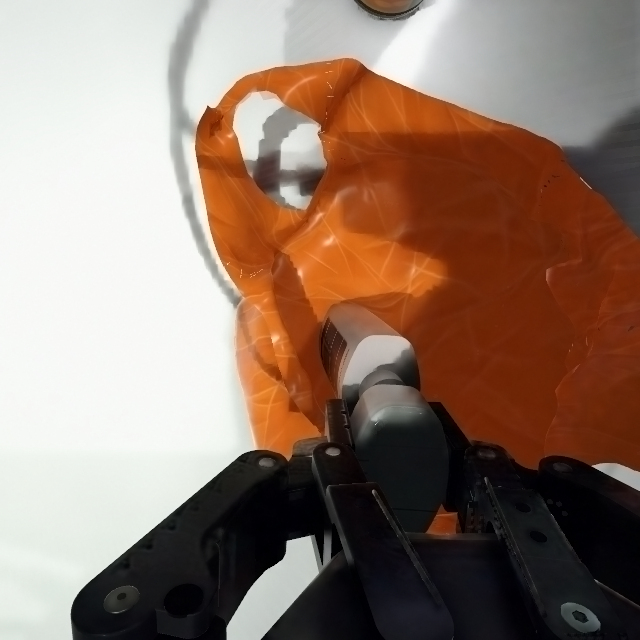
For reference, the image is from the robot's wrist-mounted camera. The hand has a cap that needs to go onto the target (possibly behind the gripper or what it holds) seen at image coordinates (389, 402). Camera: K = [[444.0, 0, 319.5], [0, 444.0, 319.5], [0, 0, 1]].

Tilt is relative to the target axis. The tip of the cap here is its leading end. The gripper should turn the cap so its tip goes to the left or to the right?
So the tip goes to the left.
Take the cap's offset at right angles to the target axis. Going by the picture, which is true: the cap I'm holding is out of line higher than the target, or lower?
lower
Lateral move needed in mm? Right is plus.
2.5 mm
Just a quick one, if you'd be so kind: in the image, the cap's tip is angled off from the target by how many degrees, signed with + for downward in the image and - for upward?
-2°
